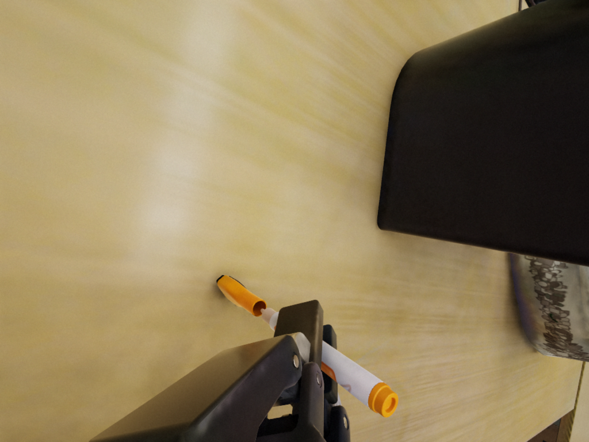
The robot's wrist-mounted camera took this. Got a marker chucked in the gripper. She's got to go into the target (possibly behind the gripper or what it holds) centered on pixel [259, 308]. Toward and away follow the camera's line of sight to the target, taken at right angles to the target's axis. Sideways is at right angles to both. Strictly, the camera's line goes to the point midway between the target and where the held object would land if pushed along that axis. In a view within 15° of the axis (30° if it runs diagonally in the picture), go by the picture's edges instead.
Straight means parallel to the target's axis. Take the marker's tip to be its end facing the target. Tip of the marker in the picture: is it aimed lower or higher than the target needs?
higher
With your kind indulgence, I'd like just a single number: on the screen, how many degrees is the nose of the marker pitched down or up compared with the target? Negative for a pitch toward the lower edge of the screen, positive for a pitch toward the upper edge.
+2°
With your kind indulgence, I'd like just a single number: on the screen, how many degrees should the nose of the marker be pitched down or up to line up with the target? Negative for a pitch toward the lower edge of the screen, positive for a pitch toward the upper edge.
-2°
